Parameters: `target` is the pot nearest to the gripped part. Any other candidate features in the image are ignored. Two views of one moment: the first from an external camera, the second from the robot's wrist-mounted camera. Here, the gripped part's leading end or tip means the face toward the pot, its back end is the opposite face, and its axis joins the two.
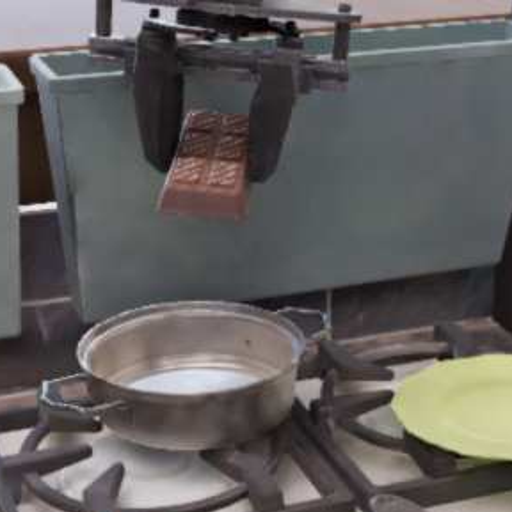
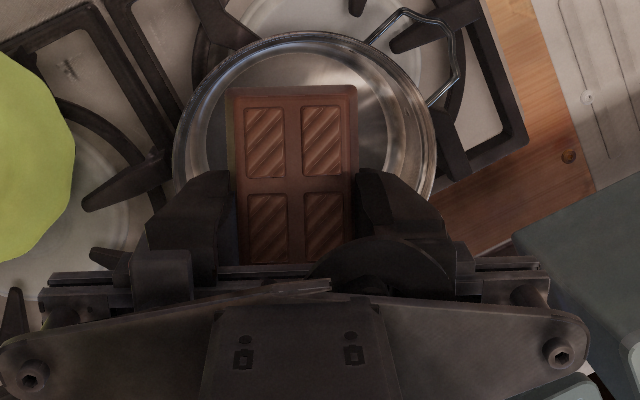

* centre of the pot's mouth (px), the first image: (191, 344)
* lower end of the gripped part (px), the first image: (212, 173)
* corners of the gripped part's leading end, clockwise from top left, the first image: (183, 129), (262, 138), (245, 223), (156, 213)
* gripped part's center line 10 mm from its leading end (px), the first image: (213, 150)
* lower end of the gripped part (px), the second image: (295, 219)
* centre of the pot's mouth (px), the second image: (308, 166)
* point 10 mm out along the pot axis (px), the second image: (311, 175)
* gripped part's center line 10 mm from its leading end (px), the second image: (295, 226)
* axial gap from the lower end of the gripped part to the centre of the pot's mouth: 78.4 mm
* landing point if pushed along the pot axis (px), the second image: (272, 141)
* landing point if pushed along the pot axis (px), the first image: (218, 354)
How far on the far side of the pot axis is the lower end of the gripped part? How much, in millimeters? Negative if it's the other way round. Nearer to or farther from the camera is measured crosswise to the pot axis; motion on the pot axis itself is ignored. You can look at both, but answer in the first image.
-11.9
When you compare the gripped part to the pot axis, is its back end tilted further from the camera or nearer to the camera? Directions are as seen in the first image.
nearer
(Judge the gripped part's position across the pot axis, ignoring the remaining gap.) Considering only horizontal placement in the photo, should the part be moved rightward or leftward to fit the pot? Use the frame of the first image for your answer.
It should be moved leftward.
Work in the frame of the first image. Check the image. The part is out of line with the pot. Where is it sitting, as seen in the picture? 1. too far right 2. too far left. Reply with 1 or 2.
1
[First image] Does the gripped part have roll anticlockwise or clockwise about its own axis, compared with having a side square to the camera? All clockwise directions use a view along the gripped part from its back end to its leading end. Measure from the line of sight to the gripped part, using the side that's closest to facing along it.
clockwise
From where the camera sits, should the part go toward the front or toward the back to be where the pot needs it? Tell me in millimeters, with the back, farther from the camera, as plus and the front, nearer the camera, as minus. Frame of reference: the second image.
+13.6 mm
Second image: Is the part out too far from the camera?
No
